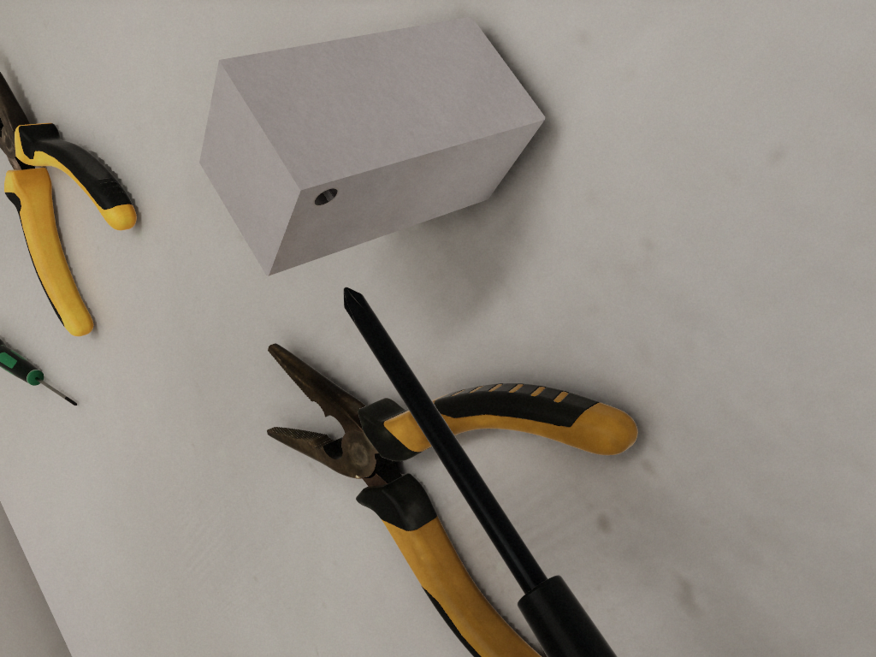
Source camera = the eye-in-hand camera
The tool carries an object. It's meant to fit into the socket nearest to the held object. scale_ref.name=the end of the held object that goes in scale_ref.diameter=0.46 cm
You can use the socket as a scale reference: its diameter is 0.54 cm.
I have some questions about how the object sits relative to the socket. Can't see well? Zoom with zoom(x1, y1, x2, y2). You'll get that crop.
zoom(190, 110, 490, 410)
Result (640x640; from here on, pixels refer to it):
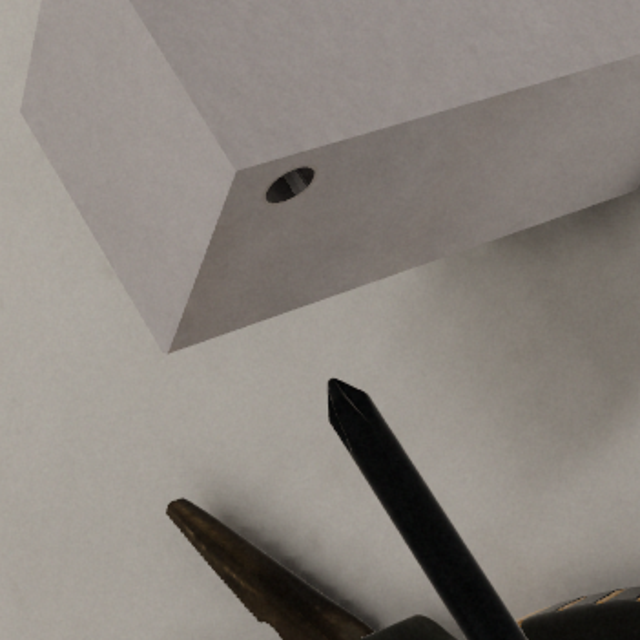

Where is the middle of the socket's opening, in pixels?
(290, 185)

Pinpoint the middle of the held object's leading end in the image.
(331, 380)

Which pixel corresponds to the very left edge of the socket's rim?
(266, 200)

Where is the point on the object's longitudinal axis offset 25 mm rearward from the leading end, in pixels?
(455, 576)

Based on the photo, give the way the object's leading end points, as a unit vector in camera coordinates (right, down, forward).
[-0.50, -0.73, 0.46]

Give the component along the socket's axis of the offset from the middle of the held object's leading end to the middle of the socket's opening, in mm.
17.2 mm

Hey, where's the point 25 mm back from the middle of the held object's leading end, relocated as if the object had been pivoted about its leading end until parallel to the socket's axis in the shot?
(464, 596)

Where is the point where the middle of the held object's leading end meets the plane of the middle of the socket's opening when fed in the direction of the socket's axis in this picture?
(245, 240)

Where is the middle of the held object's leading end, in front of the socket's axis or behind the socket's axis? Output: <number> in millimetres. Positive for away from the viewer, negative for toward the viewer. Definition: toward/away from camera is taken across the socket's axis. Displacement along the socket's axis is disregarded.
5.4

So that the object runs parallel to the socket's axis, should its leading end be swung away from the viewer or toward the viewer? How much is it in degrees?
Toward, 15°

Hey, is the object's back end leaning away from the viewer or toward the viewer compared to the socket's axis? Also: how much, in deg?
Toward, 15°
